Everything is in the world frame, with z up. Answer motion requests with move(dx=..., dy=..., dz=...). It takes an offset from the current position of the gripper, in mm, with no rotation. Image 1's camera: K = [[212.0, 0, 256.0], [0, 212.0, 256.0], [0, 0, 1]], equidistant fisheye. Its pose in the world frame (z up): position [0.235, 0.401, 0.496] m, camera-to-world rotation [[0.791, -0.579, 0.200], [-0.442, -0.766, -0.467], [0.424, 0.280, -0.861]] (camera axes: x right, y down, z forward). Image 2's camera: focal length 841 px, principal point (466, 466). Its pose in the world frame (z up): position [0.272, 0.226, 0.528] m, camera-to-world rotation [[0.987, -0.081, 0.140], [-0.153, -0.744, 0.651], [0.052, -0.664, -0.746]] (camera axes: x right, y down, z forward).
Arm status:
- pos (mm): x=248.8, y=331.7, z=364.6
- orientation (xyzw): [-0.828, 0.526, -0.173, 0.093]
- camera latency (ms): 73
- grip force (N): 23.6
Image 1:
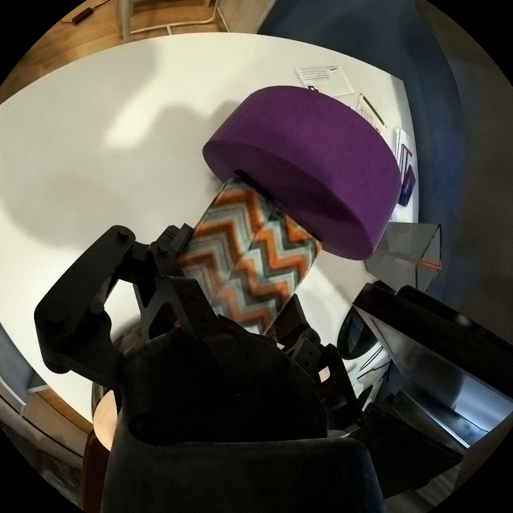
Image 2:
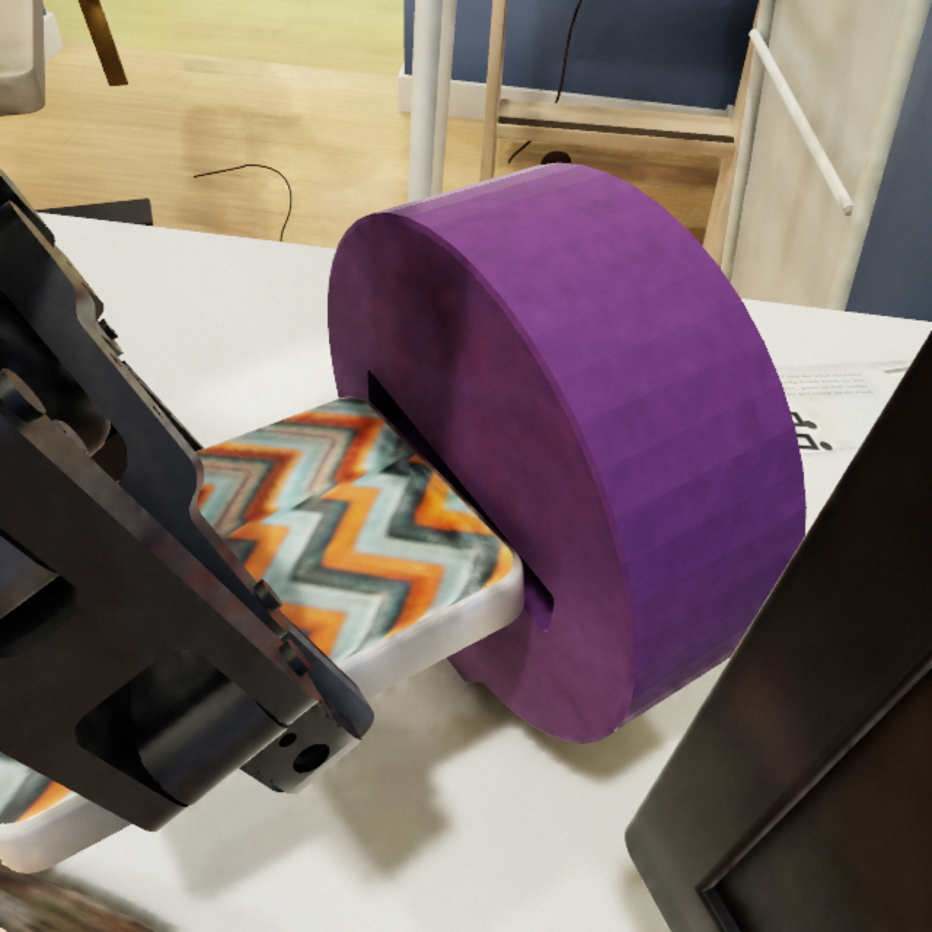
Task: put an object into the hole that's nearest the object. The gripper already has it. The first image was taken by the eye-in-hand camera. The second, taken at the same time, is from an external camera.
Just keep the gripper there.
move(dx=0.0, dy=0.0, dz=0.0)

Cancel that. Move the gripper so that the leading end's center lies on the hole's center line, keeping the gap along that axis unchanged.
move(dx=0.4, dy=-0.9, dz=-1.5)
